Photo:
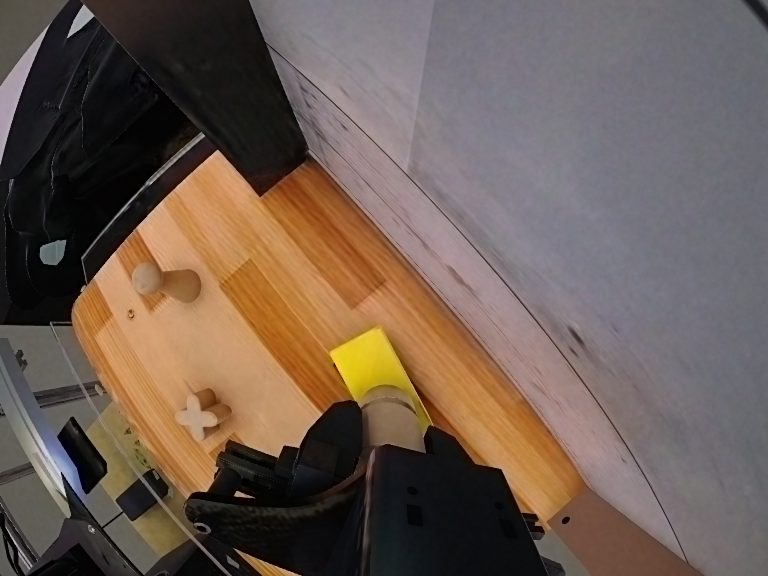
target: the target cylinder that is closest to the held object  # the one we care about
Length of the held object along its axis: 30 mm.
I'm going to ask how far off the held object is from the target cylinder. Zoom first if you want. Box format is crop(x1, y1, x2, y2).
crop(340, 380, 460, 500)
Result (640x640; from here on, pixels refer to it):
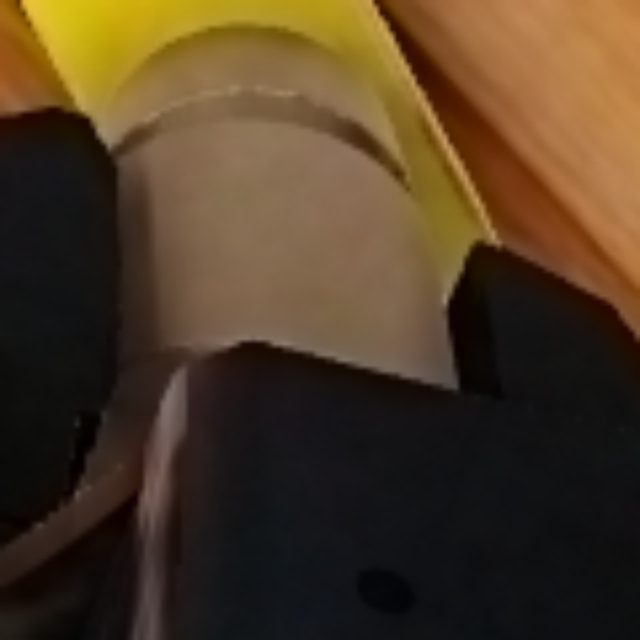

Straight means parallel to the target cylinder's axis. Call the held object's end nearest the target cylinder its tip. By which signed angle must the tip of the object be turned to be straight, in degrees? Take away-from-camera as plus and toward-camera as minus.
+14°

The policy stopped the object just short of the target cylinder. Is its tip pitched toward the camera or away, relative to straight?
Its tip is pitched toward the camera.
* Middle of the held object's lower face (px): (246, 282)
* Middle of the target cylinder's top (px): (248, 261)
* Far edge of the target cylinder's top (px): (253, 427)
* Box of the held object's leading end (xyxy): [55, 115, 438, 433]
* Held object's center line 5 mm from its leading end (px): (246, 317)
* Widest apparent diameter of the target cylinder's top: 365 px
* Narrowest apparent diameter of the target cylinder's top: 337 px
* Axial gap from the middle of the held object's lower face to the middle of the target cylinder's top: 5.2 mm
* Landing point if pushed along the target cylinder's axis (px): (245, 262)
